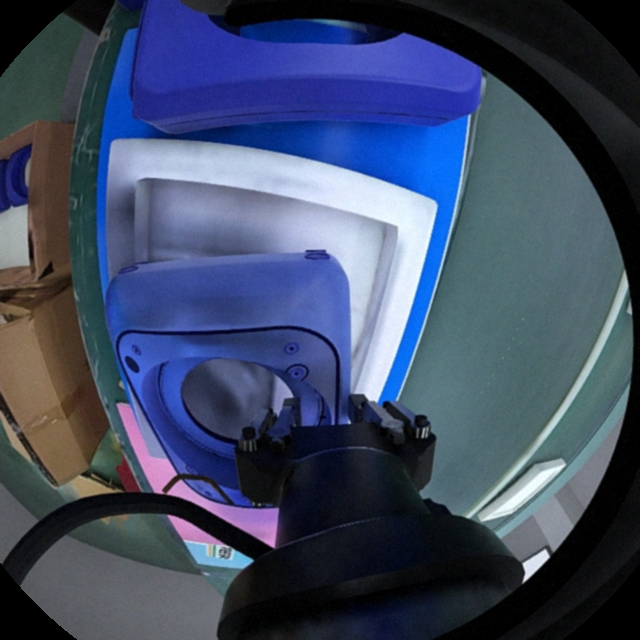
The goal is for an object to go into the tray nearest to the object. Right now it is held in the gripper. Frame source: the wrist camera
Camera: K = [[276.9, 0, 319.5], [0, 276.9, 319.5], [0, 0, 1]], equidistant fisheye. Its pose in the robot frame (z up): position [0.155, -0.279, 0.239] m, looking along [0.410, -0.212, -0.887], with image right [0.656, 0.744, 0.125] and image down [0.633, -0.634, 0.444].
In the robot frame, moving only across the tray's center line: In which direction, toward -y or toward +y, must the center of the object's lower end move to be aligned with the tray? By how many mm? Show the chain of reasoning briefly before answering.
Move to the right ≈ 2.0 mm, along [0.84, 0.55, 0.00]
Move away from the viewer ≈ -20.7 mm, along [0.55, -0.84, 0.00]
y: 2.0 × 0.55 + -20.7 × -0.84 = 18.5 mm
Answer: +y, 18.5 mm

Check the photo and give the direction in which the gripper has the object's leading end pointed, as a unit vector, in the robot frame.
[0.06, 0.03, -1.00]

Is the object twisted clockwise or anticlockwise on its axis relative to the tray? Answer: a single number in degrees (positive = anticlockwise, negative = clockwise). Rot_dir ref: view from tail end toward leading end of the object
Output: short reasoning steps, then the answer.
Across its leading end, its midline runs from [153, 390] to [346, 388]
Matched to the tray, that would run from [149, 375] to [344, 403]
So it's rolled about 11° anticlockwise
Answer: 11

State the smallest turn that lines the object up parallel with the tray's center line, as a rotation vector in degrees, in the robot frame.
[-1, 3, 0]

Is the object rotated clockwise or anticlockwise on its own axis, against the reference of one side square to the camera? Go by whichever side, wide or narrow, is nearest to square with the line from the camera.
Anticlockwise

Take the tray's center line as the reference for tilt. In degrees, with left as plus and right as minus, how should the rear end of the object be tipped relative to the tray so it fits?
-3°

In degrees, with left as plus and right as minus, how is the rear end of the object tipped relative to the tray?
+3°

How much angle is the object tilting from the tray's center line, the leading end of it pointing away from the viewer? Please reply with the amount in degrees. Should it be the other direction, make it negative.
0

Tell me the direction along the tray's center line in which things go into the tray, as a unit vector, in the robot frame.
[0.00, 0.00, -1.00]

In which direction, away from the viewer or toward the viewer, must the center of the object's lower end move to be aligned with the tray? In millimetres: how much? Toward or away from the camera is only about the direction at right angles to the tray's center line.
Toward, 20.7 mm

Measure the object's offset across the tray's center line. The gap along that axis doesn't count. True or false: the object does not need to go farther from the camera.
True

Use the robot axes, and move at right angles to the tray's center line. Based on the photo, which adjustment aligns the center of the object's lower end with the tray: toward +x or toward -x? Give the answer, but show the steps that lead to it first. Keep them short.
Move to the right ≈ 2.0 mm, along [0.84, 0.55, 0.00]
Move away from the viewer ≈ -20.7 mm, along [0.55, -0.84, 0.00]
x: 2.0 × 0.84 + -20.7 × 0.55 = -9.7 mm
Answer: -x
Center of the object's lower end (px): [242, 392]
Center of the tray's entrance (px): [249, 361]
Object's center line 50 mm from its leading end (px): [232, 436]
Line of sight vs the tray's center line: 35 degrees
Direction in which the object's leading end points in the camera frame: [-0.07, -0.43, 0.90]
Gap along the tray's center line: 18.0 mm
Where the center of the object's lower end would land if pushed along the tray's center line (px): [244, 379]
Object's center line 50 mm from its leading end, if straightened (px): [236, 437]
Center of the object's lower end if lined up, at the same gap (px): [247, 373]
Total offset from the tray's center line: 20.8 mm
